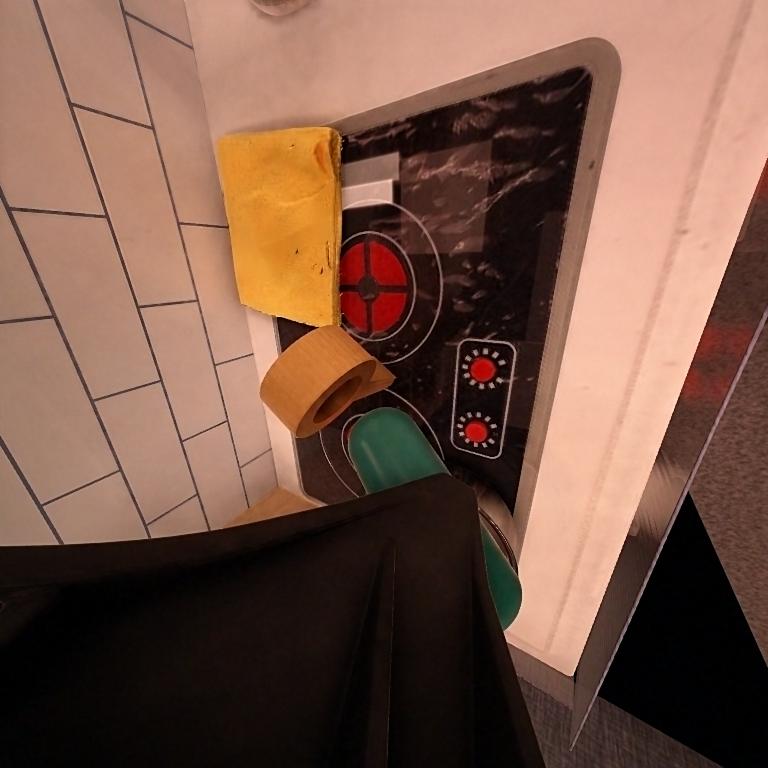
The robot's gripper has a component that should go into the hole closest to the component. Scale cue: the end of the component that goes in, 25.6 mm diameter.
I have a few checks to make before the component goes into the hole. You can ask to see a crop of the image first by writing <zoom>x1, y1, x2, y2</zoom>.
<zoom>280, 310, 490, 520</zoom>
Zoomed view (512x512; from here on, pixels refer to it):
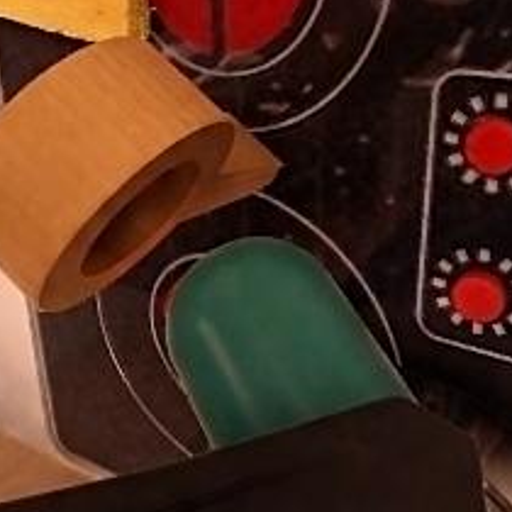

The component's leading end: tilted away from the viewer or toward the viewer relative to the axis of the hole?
away

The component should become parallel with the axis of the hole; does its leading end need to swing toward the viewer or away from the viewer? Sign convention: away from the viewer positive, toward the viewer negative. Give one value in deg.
-13

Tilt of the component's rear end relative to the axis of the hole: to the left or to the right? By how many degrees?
left, 13°

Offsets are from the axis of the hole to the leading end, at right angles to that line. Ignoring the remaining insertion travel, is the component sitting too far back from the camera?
No.
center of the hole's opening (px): (143, 218)
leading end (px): (214, 258)
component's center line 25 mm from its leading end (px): (306, 407)
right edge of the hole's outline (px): (200, 162)
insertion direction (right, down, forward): [-0.71, -0.68, 0.18]

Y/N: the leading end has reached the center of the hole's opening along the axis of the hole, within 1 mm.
no
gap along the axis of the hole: 15 mm
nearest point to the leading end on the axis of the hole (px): (206, 282)
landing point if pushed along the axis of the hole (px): (144, 188)
